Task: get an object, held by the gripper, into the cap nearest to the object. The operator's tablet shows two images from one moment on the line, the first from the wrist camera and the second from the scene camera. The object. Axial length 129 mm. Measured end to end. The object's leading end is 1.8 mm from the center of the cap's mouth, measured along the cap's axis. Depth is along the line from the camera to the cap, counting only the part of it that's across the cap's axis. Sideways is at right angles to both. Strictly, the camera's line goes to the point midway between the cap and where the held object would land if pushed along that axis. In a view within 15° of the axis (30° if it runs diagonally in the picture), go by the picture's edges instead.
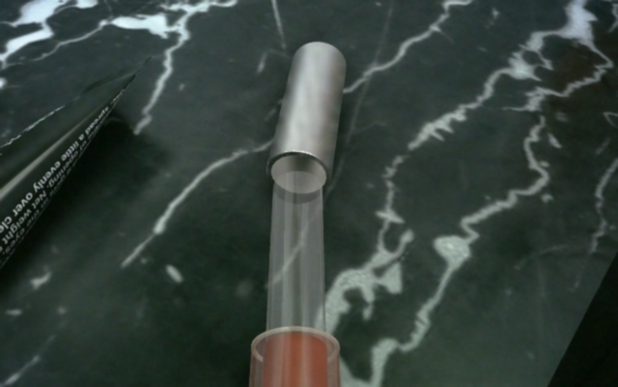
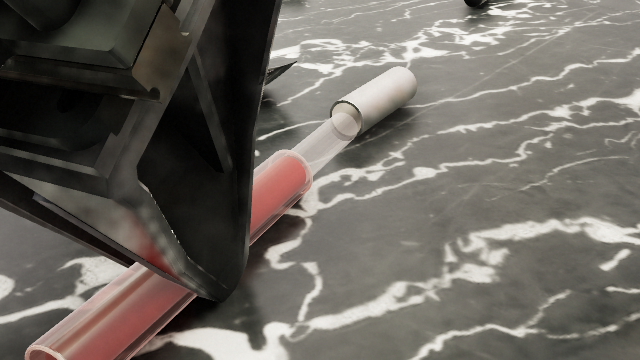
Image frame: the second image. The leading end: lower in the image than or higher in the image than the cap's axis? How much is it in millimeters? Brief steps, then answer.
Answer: Leading end at (343, 126), cap at (346, 119)
Gap along the axis ≈ 1.8 mm
Pushed straight in, it lands at (346, 125)
Its miss has a component of 5.0 px toward the bottom of the picture
Scale that way ≈ 2.92 px/mm
Offset = 5.0 / 2.92 = 1.7 mm
Answer: 1.7 mm lower

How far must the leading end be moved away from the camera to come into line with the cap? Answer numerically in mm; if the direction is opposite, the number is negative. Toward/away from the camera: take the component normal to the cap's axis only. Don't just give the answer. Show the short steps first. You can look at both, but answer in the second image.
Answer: The second image: leading end at (343, 126), cap at (346, 119)
The first image: leading end at (297, 187), cap at (298, 175)
Let g be the gap along the axis, d the offset away from the second image's camera, and s the offset downward in the second image
s ≈ 1.7 mm
In the second image it looks 2.1 mm out along the axis: 0.64 g + 0.77 d = 2.1
In the first image it looks 0.3 mm across the axis (right is positive): -0.72 d + 0.7 s = 0.3
Solving: g = 1.8 mm, d = 1.2 mm
Answer: -1.2

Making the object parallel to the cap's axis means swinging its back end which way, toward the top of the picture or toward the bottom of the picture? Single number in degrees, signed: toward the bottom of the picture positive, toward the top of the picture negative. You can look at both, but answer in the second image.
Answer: -4

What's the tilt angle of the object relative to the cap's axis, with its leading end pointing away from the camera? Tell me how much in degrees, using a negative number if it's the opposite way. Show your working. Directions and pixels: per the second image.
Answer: If it were straight, the object would be seen about 40° from end-on
It's seen about 35° from end-on
Its back end leans 40 - 35 = 5° nearer to the camera, so its leading end points further from the camera
Answer: 5
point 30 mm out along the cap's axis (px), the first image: (275, 296)
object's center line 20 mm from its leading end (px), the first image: (296, 265)
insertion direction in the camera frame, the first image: [0.13, -0.75, 0.65]
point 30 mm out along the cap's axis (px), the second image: (294, 153)
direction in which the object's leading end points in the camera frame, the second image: [0.46, -0.43, 0.77]
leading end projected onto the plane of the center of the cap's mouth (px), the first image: (298, 181)

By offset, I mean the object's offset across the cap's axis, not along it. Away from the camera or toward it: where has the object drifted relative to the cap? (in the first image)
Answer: Away from it

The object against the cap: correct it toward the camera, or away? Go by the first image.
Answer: toward the camera
